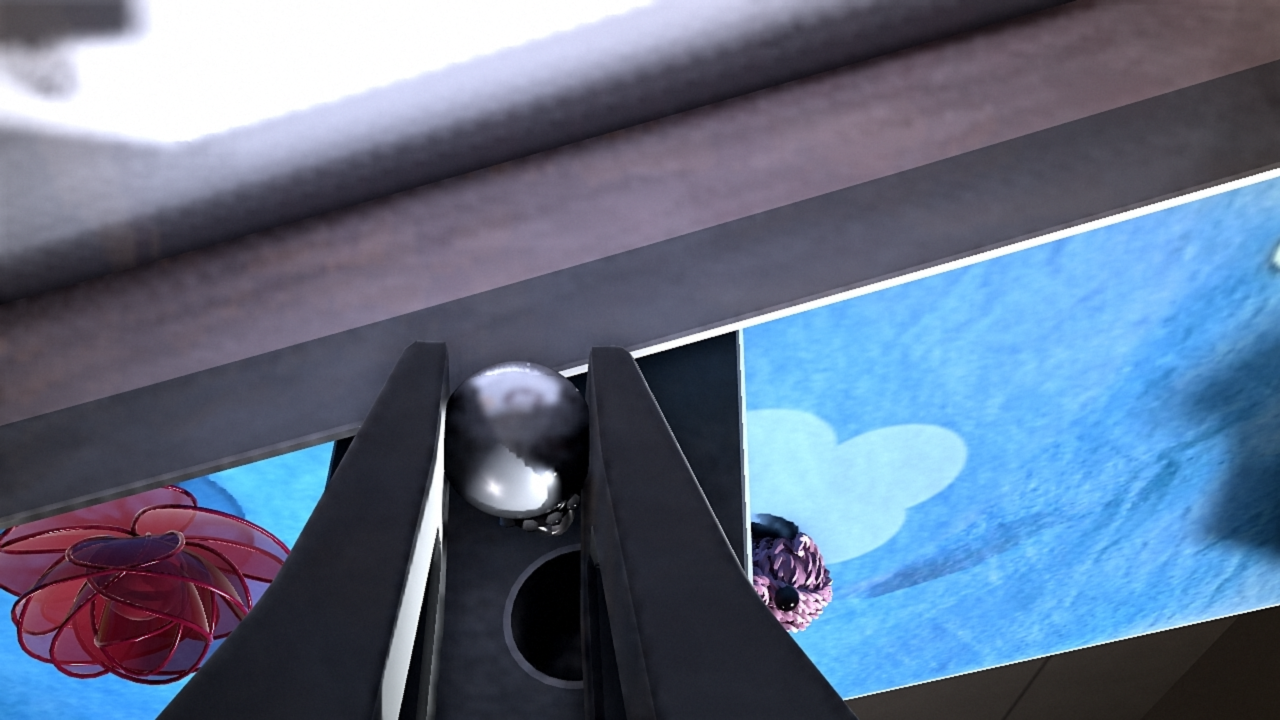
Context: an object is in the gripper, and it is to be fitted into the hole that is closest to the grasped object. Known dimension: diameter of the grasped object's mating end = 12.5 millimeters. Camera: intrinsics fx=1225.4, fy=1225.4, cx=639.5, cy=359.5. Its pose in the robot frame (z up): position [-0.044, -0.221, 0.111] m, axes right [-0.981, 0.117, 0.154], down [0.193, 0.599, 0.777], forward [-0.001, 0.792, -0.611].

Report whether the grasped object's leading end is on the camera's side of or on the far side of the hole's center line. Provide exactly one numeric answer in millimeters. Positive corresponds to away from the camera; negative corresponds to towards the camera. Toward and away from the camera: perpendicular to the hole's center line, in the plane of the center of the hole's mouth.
+3
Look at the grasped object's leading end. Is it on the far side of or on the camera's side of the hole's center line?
Far side
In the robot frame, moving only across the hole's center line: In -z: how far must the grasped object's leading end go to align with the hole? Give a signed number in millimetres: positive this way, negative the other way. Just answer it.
-3
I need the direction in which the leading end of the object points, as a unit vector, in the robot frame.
[-0.02, 1.00, 0.01]
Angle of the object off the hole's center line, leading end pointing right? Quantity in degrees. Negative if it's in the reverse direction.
+1.3
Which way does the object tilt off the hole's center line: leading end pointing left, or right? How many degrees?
Right, 1.3 degrees
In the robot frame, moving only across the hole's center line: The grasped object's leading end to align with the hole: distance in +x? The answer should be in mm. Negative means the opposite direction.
0
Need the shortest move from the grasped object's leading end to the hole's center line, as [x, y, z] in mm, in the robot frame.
[-0.3, 0.0, 2.7]
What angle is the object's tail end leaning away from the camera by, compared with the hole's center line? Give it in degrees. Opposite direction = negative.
+0.9
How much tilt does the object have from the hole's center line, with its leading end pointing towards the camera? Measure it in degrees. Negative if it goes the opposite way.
+0.9
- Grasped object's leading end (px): (554, 532)
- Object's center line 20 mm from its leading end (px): (506, 413)
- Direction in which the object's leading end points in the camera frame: [0.14, 0.60, 0.78]
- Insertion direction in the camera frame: [0.12, 0.60, 0.79]
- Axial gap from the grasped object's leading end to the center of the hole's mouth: 12 mm
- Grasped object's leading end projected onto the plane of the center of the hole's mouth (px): (574, 589)
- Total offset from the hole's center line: 3 mm
